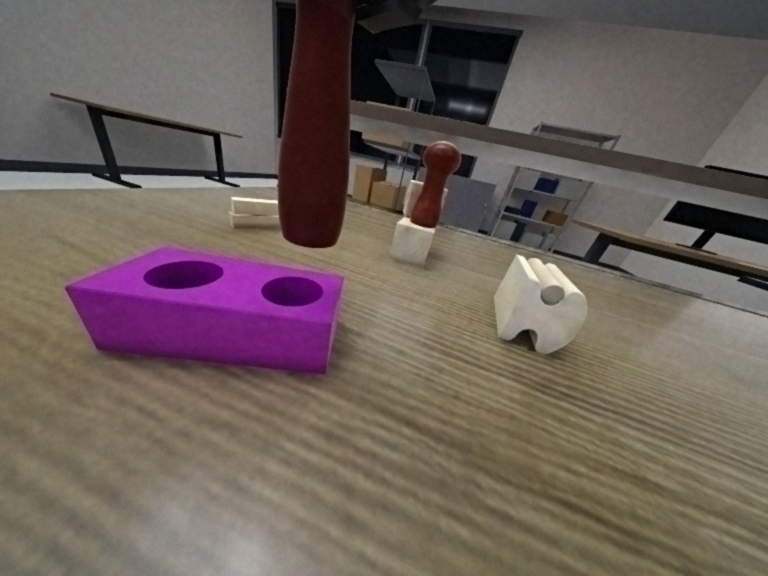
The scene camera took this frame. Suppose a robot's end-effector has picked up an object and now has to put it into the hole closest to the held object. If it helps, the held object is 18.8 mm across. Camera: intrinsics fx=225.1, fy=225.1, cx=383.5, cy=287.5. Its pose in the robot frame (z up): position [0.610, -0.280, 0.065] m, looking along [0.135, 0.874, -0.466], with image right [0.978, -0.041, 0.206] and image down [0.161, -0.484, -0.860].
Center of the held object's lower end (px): (310, 239)
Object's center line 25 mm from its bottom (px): (316, 148)
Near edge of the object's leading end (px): (311, 249)
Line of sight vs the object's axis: 70°
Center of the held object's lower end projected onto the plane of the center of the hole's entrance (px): (308, 287)
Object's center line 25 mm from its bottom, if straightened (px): (316, 148)
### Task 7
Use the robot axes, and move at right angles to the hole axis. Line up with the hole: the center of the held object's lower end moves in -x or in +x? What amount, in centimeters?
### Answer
-x, 0.41 cm
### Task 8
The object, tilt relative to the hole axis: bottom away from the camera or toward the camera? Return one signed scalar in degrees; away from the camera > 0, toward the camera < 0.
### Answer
1
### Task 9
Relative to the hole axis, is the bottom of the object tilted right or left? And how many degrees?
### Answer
Left, 1°
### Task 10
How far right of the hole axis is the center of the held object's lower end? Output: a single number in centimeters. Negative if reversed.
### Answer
0.46
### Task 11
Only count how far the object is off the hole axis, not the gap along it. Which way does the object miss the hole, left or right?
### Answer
right
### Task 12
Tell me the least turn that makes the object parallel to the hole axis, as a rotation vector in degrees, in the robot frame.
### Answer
[-1, -1, 0]
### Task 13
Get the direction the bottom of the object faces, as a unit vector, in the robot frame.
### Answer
[-0.01, 0.01, -1.00]
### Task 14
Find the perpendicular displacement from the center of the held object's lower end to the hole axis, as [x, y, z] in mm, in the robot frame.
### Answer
[-4.1, -2.9, 0.0]
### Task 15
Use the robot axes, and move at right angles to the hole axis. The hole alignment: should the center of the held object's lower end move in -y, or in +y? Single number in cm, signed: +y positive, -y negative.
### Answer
-0.29
